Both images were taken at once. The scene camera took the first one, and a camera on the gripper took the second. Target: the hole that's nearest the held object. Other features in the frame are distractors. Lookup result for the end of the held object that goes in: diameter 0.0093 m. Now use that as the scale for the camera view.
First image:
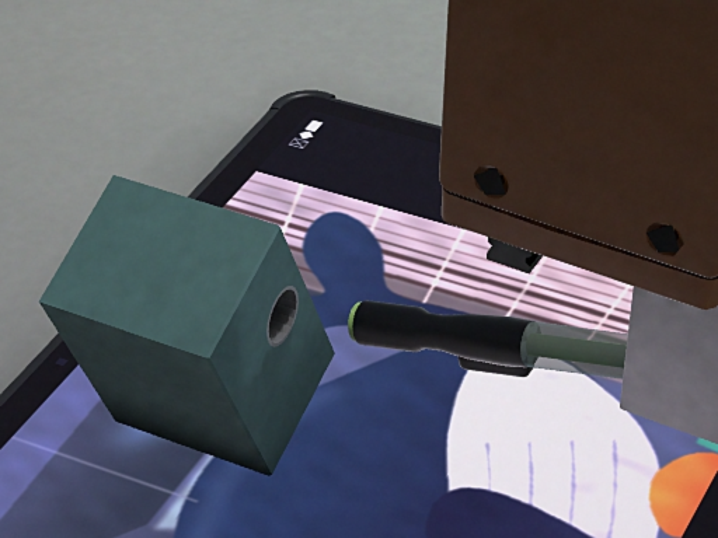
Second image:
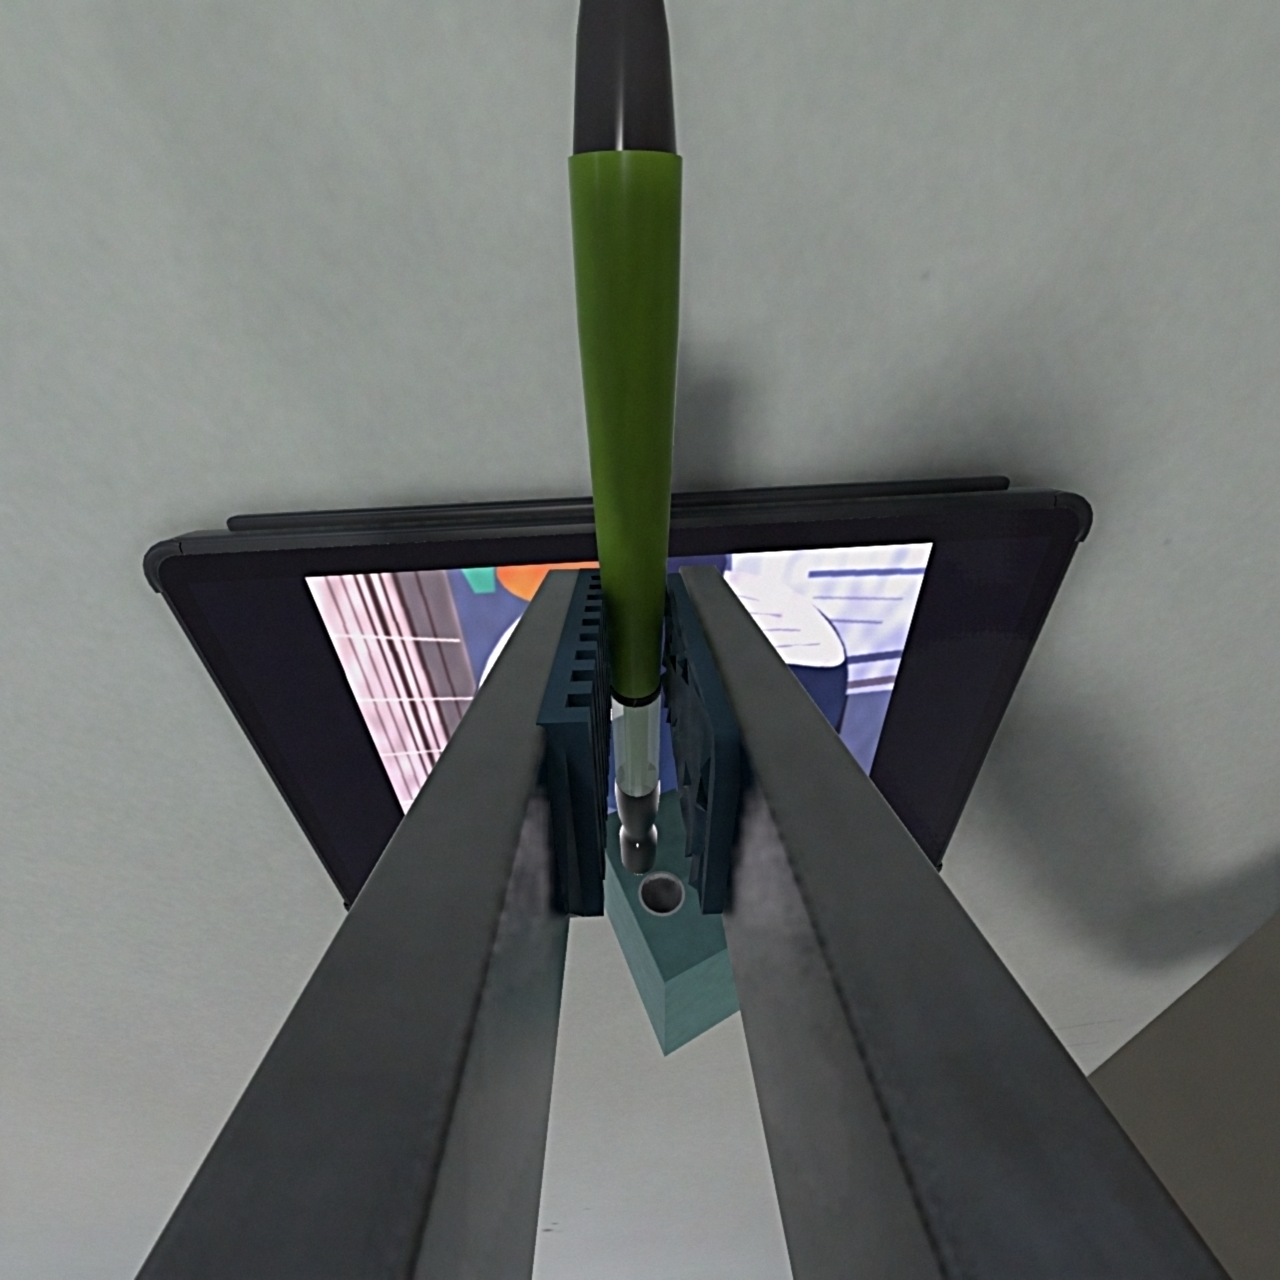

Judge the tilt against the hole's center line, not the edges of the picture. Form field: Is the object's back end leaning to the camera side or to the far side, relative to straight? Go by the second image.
The back end leans 13° to the camera side.

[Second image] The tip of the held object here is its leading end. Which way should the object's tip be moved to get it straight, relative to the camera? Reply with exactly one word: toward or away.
toward

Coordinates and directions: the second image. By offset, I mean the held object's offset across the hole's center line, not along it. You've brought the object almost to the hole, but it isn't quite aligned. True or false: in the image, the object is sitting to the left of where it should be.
True

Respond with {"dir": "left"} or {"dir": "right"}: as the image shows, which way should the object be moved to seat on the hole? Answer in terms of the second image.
{"dir": "right"}
